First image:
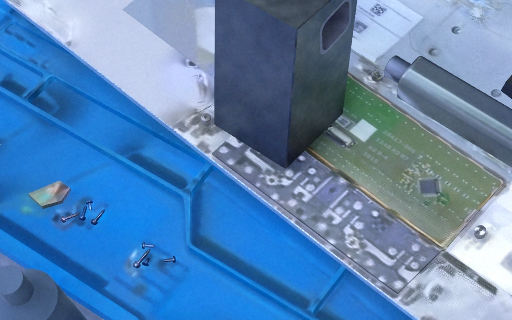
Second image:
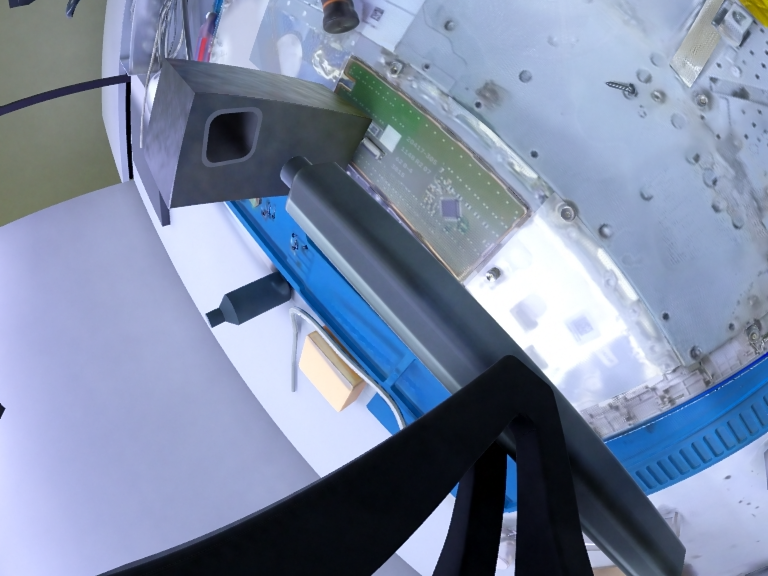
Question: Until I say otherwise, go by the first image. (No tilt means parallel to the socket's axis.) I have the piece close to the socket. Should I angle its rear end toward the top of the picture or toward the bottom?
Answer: Top
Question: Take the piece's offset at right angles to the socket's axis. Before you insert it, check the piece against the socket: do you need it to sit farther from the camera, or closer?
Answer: Closer
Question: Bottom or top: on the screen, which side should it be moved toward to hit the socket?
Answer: top
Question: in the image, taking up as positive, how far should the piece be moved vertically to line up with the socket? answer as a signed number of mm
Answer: +3.2 mm
